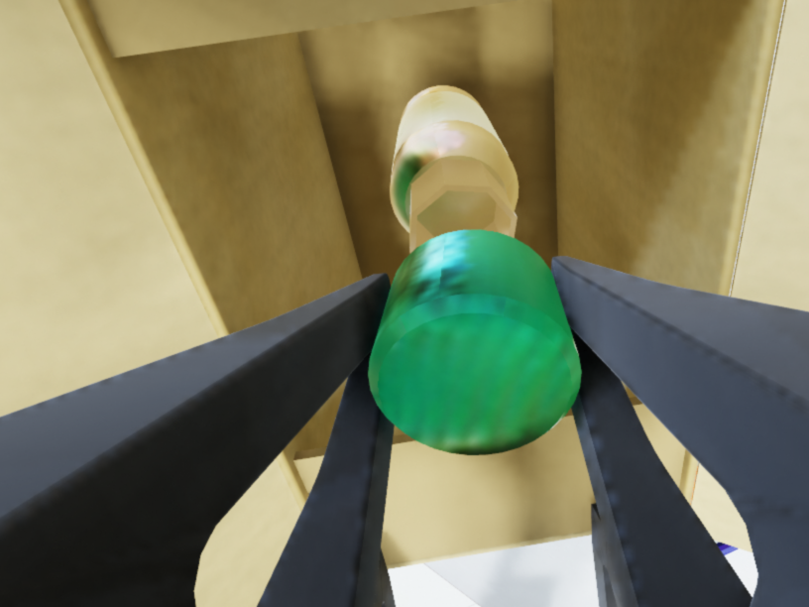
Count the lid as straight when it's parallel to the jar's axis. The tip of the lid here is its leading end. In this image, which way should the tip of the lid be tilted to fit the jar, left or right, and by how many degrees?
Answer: Left, 5.2 degrees

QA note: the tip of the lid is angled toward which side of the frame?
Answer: Right

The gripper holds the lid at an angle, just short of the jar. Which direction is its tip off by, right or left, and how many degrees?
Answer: Right, 5.2 degrees

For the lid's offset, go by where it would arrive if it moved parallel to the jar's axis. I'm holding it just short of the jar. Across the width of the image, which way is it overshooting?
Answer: To the left.

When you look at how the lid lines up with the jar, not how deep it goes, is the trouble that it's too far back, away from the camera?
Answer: Yes

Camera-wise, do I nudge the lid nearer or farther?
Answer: nearer

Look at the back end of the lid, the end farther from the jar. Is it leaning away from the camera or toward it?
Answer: Toward it

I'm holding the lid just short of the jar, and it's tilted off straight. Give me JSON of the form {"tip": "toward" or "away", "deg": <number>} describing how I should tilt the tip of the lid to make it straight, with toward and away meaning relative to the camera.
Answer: {"tip": "toward", "deg": 2.2}

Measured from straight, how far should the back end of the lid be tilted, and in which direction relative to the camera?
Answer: 2.2°, away from the camera
